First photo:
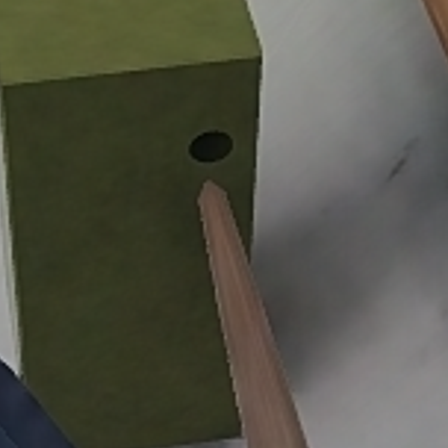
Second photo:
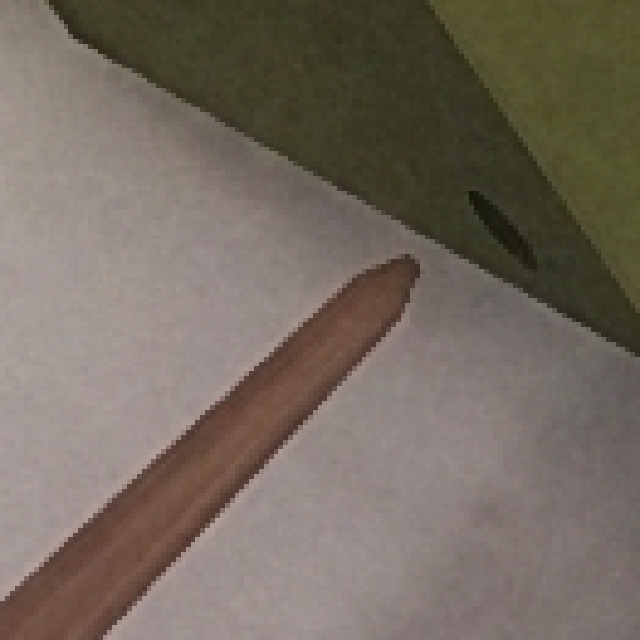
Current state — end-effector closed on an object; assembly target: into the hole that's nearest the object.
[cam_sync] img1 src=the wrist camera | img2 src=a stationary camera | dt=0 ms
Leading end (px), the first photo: [208, 184]
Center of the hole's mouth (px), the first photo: [211, 147]
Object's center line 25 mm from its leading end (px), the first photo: [238, 299]
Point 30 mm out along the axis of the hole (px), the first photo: [256, 317]
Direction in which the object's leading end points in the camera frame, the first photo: [-0.11, -0.50, 0.86]
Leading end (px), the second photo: [412, 262]
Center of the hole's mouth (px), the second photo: [503, 231]
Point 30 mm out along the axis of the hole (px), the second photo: [112, 568]
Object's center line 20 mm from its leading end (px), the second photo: [182, 491]
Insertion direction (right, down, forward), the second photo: [0.75, -0.64, 0.16]
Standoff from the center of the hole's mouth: 5 mm
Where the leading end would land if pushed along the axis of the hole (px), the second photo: [477, 207]
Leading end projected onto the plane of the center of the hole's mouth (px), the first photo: [202, 158]
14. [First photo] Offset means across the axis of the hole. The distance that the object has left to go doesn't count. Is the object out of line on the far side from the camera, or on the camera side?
On the far side from the camera, 2 mm.
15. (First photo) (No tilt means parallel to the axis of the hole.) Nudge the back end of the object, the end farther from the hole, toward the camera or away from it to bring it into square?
Away from it
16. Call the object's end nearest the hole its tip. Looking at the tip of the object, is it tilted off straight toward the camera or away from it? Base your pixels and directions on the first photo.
Away
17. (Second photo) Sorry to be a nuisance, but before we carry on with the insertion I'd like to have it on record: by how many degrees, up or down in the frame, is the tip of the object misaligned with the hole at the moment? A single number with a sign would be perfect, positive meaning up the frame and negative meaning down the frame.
+4°
